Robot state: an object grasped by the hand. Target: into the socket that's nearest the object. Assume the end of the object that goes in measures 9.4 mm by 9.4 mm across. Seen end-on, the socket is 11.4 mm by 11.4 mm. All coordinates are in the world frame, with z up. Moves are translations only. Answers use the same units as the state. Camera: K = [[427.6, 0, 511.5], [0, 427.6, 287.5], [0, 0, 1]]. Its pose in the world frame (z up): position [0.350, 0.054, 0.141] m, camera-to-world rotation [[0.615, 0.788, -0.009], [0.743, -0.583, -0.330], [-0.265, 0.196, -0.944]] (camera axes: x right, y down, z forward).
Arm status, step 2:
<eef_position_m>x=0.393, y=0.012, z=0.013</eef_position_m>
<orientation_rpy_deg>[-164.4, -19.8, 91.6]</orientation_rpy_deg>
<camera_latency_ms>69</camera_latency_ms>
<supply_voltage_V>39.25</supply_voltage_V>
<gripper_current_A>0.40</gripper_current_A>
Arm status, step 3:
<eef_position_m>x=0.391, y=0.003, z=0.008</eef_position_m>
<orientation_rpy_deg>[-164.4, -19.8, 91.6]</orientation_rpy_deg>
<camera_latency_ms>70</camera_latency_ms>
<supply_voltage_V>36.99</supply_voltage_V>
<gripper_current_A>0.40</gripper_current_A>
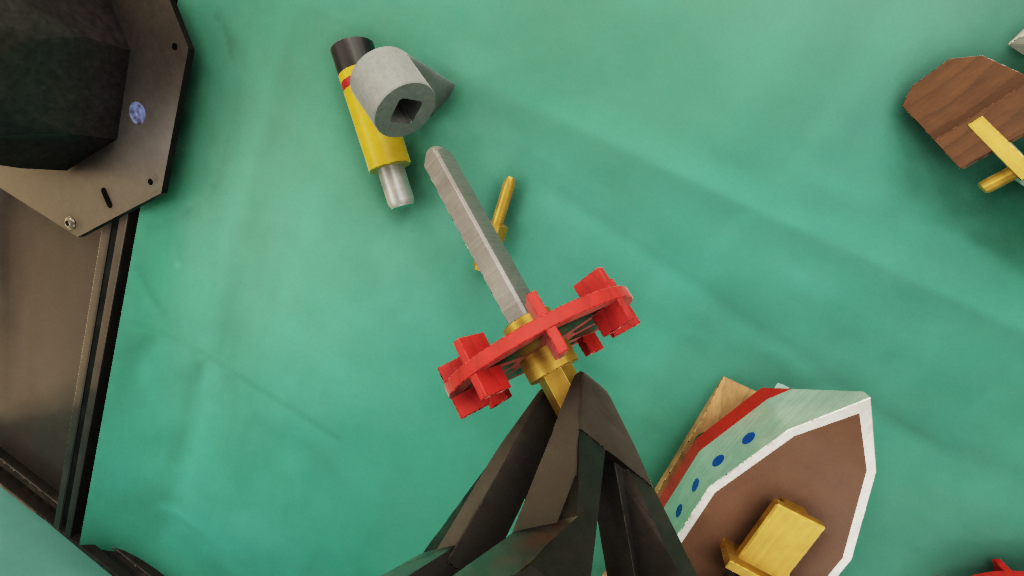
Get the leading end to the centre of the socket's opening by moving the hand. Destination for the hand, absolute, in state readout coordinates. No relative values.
x=0.371, y=0.003, z=0.005
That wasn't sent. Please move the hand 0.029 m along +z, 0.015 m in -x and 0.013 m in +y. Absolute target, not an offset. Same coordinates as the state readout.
x=0.376, y=0.016, z=0.037
